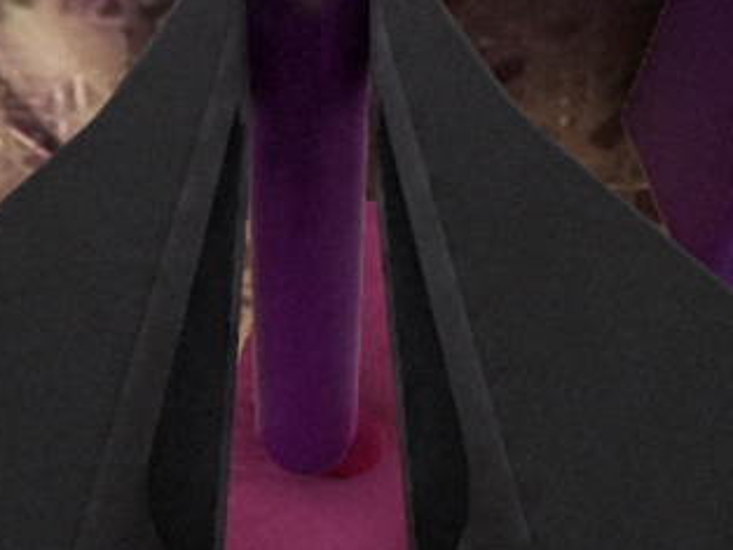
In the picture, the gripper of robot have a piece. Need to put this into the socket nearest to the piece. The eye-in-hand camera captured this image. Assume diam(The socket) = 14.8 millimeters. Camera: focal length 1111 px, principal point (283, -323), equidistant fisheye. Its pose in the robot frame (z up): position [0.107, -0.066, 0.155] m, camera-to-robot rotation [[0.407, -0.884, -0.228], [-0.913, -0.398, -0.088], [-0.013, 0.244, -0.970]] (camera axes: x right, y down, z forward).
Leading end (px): (306, 445)
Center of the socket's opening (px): (334, 438)
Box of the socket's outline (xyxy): [281, 399, 387, 479]
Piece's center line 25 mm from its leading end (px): (306, 324)
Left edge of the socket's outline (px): (280, 431)
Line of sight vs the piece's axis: 38.6°
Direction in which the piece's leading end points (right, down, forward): [0.01, 0.98, 0.20]
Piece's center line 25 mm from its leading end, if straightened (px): (321, 330)
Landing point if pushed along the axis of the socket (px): (305, 451)
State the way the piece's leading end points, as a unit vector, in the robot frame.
[-0.91, -0.41, 0.04]
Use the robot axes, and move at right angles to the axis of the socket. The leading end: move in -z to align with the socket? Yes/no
Yes
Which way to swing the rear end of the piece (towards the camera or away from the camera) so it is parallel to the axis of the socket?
Towards
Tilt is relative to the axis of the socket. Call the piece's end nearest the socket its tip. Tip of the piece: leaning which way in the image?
Right
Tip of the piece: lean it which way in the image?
Left
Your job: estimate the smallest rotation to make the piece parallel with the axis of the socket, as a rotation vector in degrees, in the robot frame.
[1, -2, -4]
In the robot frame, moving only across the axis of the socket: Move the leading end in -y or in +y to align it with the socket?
-y
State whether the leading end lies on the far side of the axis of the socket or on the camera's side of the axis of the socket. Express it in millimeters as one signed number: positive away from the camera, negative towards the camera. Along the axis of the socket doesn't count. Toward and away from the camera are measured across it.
-3
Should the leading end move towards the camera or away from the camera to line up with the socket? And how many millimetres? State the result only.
3 mm away
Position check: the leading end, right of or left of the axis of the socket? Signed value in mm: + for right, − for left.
-4
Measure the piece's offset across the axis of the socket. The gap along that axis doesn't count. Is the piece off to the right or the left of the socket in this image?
The left
